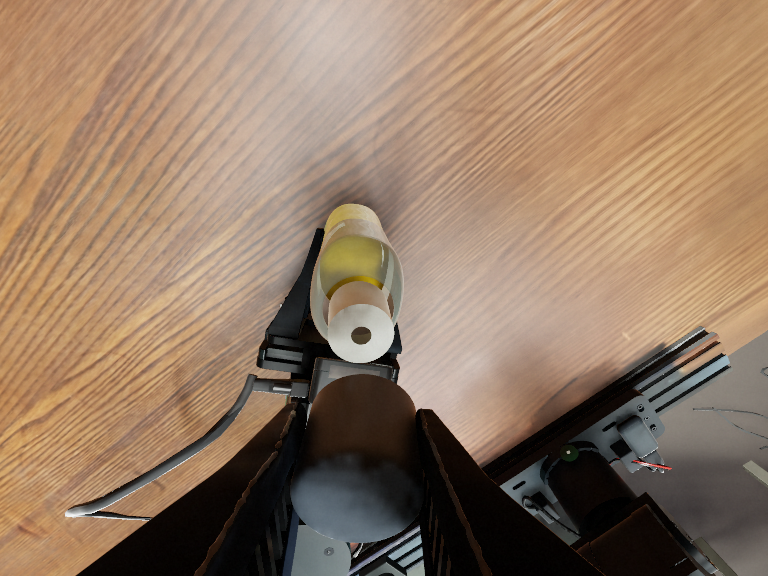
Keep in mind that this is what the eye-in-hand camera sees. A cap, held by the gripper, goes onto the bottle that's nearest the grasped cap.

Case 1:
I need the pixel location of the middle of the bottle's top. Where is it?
(361,335)

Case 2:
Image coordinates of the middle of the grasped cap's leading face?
(363,418)

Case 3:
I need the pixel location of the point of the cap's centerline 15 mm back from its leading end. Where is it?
(360,460)

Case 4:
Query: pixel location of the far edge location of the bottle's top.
(363,364)

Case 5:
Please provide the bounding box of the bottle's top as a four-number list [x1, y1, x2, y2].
[327, 305, 394, 364]

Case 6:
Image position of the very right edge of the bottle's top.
(394,332)

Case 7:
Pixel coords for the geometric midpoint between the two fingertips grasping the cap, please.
(362,426)

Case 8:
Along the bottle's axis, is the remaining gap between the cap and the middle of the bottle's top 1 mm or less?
no

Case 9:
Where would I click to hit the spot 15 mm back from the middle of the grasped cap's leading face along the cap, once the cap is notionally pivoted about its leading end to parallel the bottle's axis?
(366,460)

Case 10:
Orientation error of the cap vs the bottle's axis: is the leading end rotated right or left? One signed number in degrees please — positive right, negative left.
+6

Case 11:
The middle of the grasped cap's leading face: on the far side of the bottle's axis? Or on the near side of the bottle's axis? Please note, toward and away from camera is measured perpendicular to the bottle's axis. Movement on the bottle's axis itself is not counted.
far side

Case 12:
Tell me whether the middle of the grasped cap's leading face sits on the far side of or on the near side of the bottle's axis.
far side
